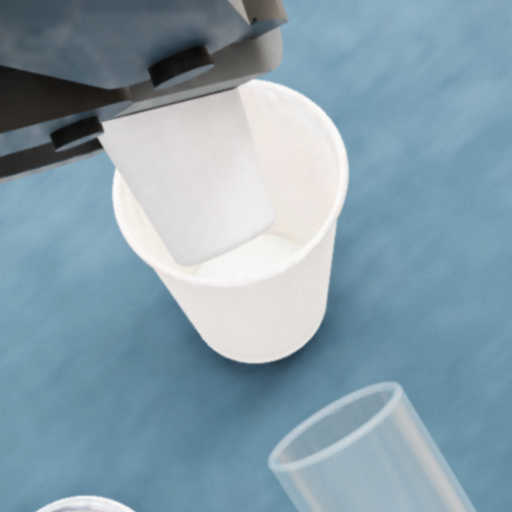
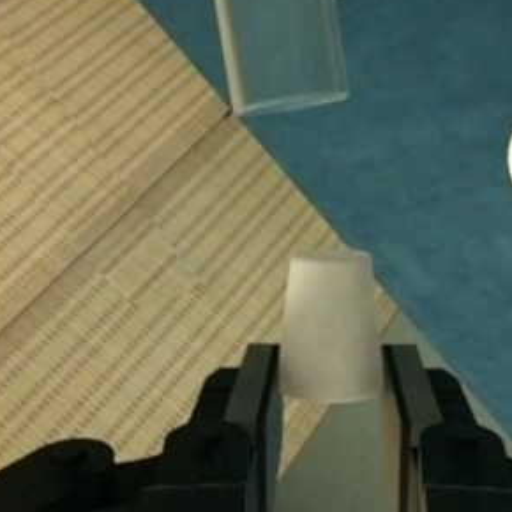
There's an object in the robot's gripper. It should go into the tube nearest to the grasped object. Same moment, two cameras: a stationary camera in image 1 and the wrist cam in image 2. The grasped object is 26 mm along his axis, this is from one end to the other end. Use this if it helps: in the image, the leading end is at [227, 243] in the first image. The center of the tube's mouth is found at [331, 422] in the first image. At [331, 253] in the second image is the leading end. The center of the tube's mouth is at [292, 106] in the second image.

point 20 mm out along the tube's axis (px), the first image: [255, 299]
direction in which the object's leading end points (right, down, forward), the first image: [0.42, 0.85, 0.30]
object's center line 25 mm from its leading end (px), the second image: [330, 381]
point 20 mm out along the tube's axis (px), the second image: [309, 216]
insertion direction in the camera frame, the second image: [-0.16, -0.98, -0.10]
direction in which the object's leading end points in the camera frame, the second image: [0.01, -1.00, -0.10]
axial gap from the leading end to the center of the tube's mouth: 28.0 mm
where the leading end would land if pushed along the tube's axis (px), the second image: [307, 105]
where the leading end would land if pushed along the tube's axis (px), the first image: [331, 411]
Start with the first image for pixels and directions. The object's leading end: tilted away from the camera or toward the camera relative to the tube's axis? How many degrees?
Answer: away, 6°
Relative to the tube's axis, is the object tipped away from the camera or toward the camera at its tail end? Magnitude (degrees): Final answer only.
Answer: toward, 6°
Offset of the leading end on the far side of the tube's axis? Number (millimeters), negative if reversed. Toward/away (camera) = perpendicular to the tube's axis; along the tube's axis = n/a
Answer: 5.6
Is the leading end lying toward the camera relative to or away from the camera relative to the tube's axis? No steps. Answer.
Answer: away
